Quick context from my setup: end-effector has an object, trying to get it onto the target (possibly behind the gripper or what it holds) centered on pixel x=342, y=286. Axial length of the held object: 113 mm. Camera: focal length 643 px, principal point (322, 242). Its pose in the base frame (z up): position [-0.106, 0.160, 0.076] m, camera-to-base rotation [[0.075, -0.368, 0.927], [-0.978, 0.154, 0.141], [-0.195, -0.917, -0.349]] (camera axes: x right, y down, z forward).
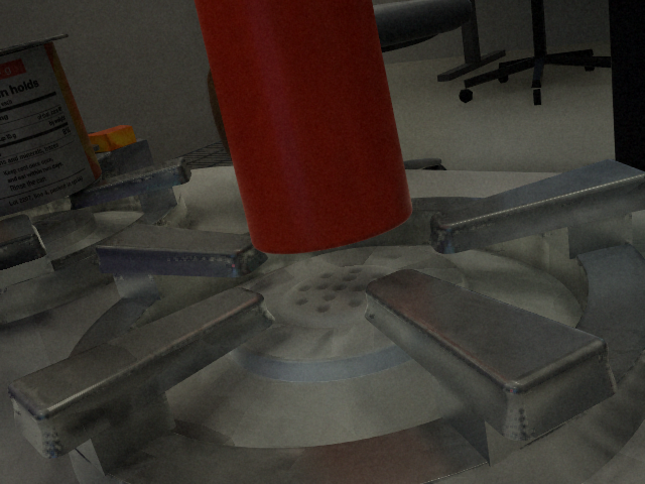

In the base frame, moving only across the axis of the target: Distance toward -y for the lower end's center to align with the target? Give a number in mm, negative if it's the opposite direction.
-0.9
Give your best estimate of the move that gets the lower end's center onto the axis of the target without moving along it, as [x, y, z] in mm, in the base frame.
[2.9, 0.9, 0.0]
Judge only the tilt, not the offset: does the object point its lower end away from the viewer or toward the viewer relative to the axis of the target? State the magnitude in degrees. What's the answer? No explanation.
Toward, 7 degrees
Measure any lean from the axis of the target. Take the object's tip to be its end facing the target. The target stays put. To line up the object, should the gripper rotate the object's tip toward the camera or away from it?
Rotate the tip 7° away from the camera.
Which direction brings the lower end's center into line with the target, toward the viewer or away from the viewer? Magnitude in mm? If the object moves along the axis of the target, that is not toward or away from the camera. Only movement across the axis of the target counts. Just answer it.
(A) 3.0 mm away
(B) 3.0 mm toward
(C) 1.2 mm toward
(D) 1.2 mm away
A
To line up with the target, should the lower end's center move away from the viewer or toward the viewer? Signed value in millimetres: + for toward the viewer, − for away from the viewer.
-3.0
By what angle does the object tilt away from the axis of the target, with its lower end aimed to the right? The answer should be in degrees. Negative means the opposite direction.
1
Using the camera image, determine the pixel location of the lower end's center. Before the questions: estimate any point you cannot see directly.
(332, 229)
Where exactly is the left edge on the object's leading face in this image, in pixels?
(253, 247)
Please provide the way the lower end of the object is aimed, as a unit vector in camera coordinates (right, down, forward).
[0.21, 0.95, 0.23]
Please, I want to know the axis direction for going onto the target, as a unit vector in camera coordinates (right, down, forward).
[0.19, 0.92, 0.35]
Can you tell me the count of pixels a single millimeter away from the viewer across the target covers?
1.8
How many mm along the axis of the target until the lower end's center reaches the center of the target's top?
15.1 mm
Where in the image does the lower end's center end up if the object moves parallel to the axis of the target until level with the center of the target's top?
(345, 291)
